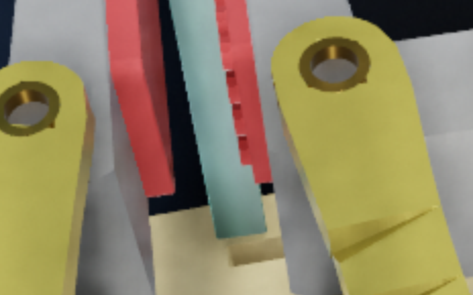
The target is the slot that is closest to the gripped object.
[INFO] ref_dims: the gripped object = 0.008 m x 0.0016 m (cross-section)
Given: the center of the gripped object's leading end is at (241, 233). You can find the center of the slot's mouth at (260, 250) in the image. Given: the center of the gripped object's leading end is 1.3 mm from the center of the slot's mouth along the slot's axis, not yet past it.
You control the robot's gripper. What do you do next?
Tilt the gripped object's tail end 6° to the left and 11° nearer to the camera, pivoting on its leading end. Move the gripped object 2.0 mm to the right and 3.4 mm nearer to the camera. Then guide it straight in.
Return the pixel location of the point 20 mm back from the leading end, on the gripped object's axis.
(224, 137)
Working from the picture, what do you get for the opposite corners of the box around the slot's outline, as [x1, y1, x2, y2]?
[226, 234, 295, 267]
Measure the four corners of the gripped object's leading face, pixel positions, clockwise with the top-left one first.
(215, 233), (266, 226), (267, 233), (216, 240)
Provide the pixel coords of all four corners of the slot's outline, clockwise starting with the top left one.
(226, 245), (292, 234), (295, 256), (228, 267)
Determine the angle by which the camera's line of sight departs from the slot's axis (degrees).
33
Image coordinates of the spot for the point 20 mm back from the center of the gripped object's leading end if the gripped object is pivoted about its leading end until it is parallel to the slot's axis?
(217, 159)
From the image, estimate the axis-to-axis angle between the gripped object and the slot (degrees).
13
